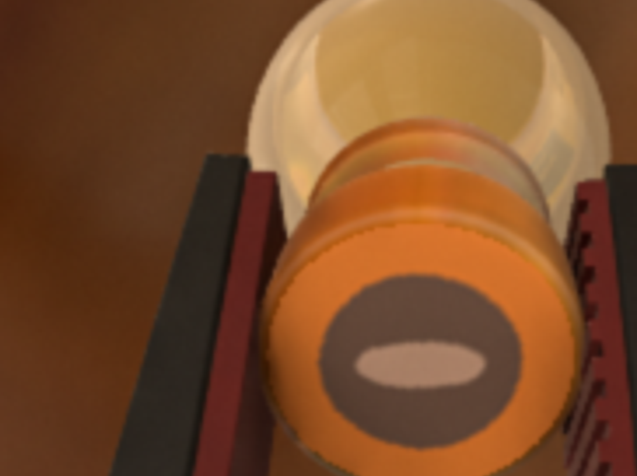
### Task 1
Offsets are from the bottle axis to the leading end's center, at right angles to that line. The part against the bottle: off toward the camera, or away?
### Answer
toward the camera

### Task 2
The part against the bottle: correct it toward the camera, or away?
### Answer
away
